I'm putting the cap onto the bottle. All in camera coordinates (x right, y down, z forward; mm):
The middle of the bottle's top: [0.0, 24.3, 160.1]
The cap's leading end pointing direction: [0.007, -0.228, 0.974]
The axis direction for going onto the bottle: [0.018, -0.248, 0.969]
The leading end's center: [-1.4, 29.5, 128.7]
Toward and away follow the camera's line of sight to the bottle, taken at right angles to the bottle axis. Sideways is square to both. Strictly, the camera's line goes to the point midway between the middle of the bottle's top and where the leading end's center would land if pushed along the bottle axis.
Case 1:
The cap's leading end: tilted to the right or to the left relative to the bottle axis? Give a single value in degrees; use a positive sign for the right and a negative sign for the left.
-0.6
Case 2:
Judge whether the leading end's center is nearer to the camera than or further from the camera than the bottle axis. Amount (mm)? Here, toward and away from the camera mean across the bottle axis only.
nearer, 2.7 mm
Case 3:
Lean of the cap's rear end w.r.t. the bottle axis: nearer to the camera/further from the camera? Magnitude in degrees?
nearer, 1.2 deg
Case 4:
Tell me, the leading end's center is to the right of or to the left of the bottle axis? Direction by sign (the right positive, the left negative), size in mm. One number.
-1.0
